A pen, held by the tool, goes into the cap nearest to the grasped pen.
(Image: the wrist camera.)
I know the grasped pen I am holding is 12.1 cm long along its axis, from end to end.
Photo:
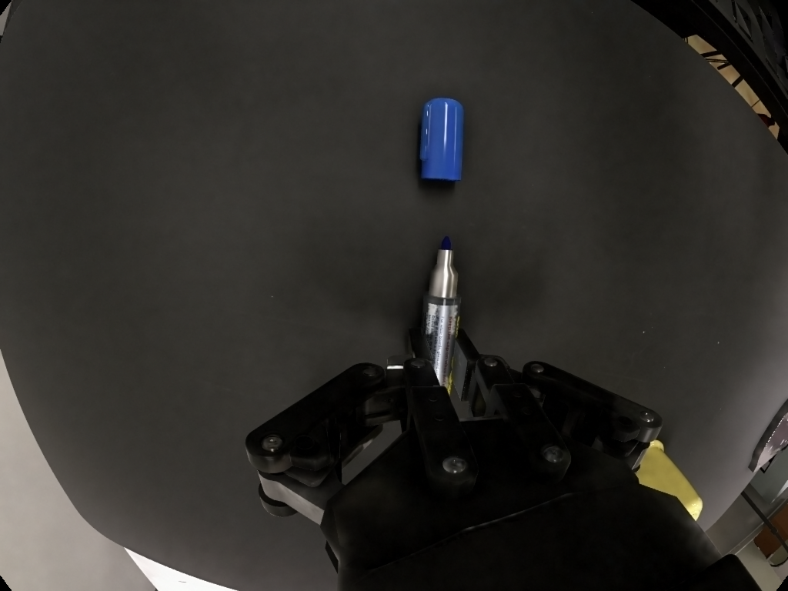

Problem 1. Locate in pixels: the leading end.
(446, 235)
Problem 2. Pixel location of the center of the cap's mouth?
(440, 179)
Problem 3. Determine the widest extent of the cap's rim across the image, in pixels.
30 px
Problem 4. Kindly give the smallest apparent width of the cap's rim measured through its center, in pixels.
1 px
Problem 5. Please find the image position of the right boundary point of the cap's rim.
(455, 180)
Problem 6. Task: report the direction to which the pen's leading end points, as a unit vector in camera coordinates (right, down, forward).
[0.05, -0.97, -0.23]
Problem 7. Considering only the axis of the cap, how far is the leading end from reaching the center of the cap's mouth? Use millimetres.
25.5 mm
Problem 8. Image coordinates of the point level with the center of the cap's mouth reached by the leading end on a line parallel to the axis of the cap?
(450, 180)
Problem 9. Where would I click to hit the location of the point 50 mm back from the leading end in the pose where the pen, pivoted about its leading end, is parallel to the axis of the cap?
(438, 335)
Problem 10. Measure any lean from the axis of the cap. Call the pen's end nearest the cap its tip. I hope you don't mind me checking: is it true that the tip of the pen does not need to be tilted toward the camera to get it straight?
No
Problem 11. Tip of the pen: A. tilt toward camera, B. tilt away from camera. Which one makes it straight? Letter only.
A
